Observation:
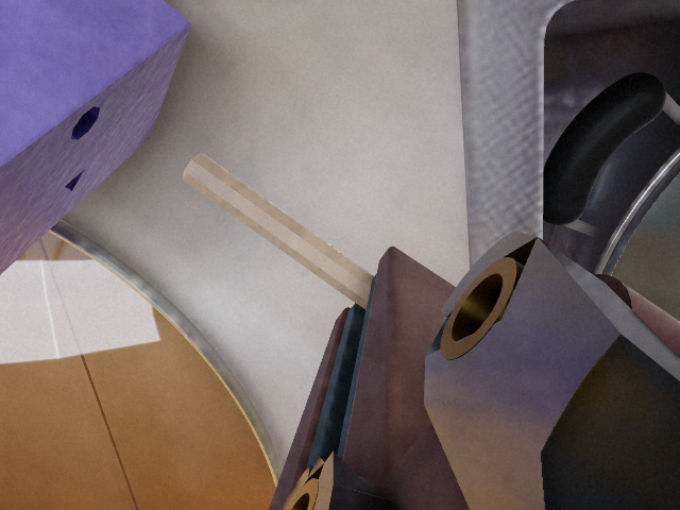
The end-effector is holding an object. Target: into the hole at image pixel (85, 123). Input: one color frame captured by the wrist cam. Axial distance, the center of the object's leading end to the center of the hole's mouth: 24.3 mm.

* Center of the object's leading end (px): (193, 166)
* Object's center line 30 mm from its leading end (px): (318, 256)
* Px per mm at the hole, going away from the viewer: 1.7
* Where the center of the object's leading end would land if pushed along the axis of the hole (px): (84, 86)
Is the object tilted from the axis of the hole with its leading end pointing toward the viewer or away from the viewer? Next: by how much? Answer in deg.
Away, 13°
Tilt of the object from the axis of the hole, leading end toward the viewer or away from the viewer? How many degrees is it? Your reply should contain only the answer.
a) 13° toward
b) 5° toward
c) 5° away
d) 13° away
d
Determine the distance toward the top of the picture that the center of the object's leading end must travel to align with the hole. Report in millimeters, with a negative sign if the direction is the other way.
-6
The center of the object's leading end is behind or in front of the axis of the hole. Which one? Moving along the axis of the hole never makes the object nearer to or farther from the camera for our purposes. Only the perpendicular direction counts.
In front
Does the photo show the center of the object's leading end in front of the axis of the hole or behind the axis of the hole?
In front
